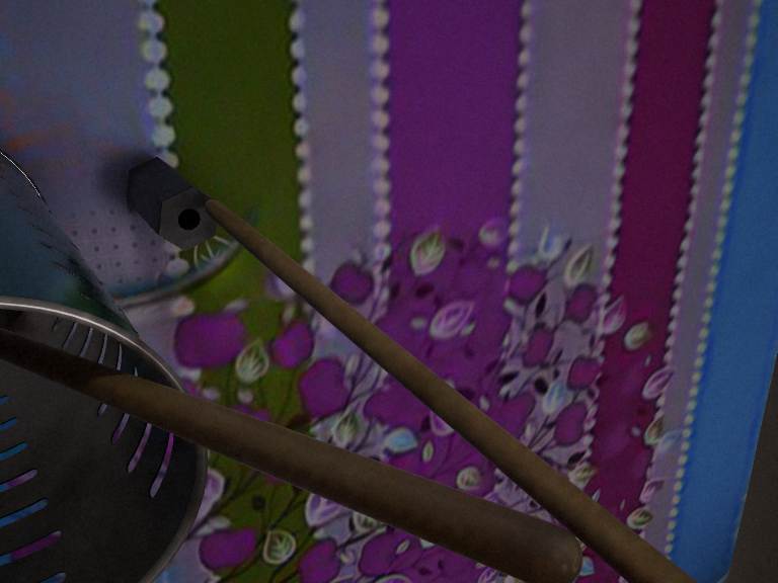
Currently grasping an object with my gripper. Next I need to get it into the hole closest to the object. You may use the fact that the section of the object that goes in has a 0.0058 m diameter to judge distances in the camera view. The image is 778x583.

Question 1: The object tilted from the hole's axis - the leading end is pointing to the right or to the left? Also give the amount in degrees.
Left, 6.1°
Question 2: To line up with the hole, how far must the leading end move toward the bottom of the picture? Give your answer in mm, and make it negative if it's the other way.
+5
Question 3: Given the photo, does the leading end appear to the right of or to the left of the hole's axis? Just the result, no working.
Right
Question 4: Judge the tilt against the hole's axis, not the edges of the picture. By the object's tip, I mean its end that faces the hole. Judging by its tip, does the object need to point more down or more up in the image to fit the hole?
down
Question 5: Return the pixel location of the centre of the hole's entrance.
(189, 219)
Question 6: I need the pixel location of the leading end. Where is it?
(209, 205)
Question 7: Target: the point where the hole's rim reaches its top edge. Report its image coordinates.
(188, 208)
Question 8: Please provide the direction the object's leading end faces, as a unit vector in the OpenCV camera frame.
[-0.58, -0.43, 0.70]
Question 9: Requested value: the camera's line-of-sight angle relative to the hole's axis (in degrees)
24.5°
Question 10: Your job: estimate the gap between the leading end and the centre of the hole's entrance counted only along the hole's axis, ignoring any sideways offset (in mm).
4 mm
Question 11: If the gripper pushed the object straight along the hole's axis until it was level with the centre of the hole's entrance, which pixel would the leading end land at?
(204, 201)
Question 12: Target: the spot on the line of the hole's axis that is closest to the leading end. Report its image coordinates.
(193, 223)
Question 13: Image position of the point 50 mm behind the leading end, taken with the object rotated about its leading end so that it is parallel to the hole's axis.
(275, 260)
